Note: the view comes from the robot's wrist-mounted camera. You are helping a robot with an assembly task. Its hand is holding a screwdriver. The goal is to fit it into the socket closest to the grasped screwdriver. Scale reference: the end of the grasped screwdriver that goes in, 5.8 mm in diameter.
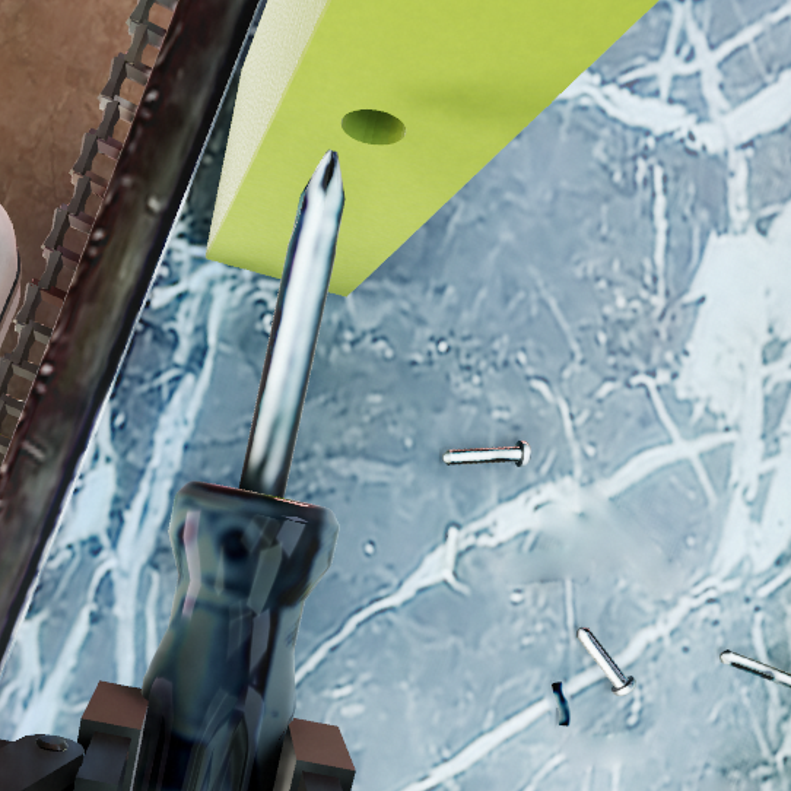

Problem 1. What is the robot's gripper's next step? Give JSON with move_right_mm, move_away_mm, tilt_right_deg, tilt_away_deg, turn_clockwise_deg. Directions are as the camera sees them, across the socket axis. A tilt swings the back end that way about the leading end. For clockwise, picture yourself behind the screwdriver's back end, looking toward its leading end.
{"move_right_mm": 4.3, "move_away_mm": 6.8, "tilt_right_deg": 0, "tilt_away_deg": -7, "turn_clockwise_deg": 0}

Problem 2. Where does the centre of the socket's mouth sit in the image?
[373, 127]

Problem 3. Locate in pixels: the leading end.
[332, 151]

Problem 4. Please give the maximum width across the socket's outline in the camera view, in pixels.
66

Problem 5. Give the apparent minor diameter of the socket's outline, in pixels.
35

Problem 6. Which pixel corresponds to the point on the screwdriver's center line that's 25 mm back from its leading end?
[286, 370]

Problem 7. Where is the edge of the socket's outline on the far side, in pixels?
[369, 144]

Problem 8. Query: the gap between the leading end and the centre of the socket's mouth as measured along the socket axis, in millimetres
7.0

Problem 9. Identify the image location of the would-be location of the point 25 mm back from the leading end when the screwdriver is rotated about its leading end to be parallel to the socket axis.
[288, 365]

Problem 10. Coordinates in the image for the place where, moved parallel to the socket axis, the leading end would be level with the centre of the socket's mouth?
[344, 91]

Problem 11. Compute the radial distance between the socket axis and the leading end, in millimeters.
8.0
